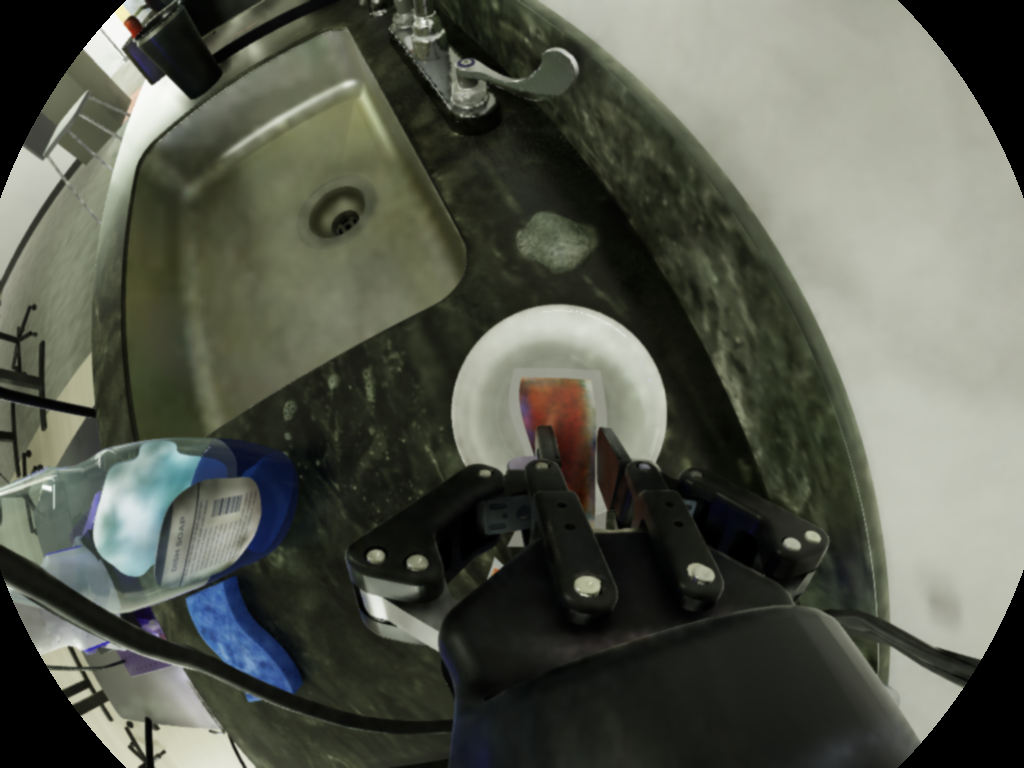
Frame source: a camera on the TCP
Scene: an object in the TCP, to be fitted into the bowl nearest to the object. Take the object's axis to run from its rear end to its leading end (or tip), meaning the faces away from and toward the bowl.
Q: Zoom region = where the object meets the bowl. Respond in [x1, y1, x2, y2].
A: [400, 210, 870, 680]
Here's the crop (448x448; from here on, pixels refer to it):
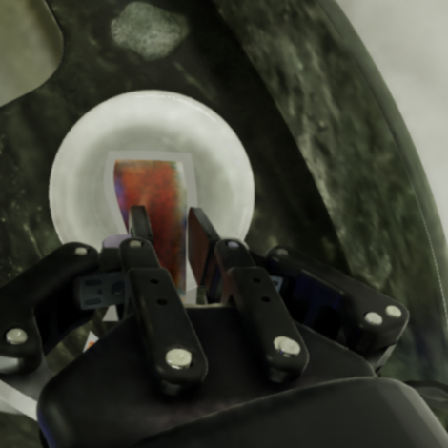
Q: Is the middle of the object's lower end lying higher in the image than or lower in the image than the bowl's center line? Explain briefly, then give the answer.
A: Leading end at [146, 238], bowl at [155, 191]
Gap along the axis ≈ 27.0 mm
Pushed straight in, it lands at [140, 235]
Its miss has a component of 44.1 px toward the bottom of the picture
Scale that way ≈ 1.82 px/mm
Offset = 44.1 / 1.82 = 24.2 mm
Answer: lower
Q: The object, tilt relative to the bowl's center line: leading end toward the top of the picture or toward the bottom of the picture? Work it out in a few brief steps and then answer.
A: Leading end at [146, 238]
10 mm back along its center line: [149, 232]
If it were straight, that would be at [149, 239]
The difference has a component of 7.4 px toward the top of the picture
At about 2.23 px/mm, that's 7.4 / 2.23 = 3.3 mm
Its rear end leans asin(3.3 / 10) = 19° that way, so its leading end points toward the bottom of the picture
Answer: down
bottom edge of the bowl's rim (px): [155, 293]
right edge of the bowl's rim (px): [251, 190]
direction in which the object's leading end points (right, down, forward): [-0.02, 0.47, 0.88]
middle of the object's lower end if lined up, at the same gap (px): [163, 187]
